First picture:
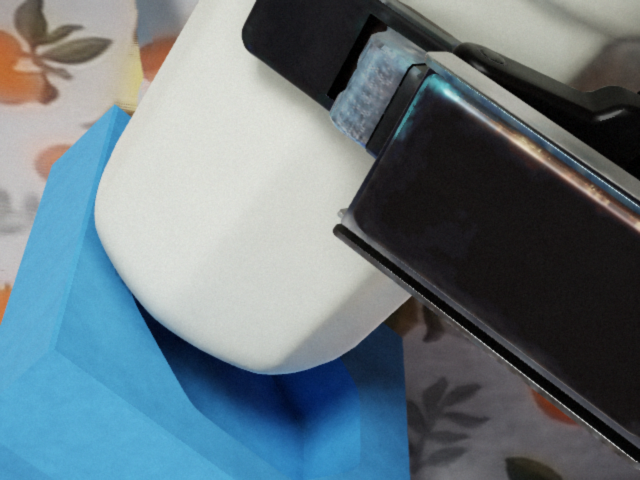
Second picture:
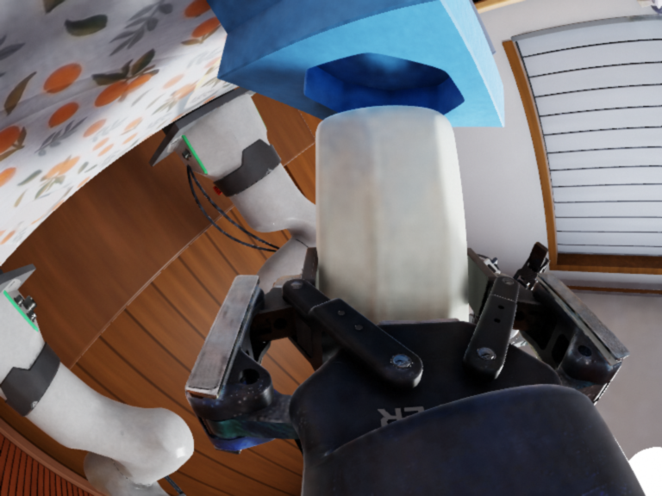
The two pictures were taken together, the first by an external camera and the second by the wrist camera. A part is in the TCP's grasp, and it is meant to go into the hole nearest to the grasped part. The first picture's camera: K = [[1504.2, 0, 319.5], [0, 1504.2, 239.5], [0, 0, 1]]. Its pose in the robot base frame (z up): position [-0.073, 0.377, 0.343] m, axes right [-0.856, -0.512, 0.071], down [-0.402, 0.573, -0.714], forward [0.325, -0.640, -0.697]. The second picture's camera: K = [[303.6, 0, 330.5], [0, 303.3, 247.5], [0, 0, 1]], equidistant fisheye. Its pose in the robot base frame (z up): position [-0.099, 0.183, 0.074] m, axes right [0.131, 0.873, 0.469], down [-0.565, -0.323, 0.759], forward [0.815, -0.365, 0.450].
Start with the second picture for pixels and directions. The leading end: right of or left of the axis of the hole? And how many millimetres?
Right, 0.8 mm

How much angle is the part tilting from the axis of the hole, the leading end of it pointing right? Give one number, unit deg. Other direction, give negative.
-9

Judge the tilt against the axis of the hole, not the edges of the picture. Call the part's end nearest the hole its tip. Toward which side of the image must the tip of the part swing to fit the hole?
Right

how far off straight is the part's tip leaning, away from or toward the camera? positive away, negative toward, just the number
-7°

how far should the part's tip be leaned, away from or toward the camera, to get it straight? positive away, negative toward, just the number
+7°

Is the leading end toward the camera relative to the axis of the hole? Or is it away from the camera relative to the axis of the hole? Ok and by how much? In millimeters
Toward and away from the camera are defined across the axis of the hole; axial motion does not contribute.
Away, 19.1 mm

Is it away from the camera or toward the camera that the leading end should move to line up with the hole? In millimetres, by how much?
Toward, 19.1 mm
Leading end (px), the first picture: (218, 264)
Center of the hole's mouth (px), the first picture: (252, 345)
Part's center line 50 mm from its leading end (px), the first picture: (343, 110)
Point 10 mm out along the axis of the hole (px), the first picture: (283, 320)
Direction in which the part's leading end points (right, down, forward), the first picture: [-0.55, 0.65, 0.52]
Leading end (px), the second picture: (381, 120)
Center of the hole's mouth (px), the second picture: (382, 94)
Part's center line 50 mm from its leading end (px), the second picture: (388, 219)
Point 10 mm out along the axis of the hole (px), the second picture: (380, 115)
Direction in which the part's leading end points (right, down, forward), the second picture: [-0.08, -0.98, -0.20]
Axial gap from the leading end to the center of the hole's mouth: 6.0 mm
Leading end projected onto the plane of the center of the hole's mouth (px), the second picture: (382, 109)
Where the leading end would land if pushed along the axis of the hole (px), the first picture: (201, 279)

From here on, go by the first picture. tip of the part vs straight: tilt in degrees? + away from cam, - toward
+8°

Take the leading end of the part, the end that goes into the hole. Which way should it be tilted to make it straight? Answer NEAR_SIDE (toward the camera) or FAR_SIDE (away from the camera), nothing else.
NEAR_SIDE
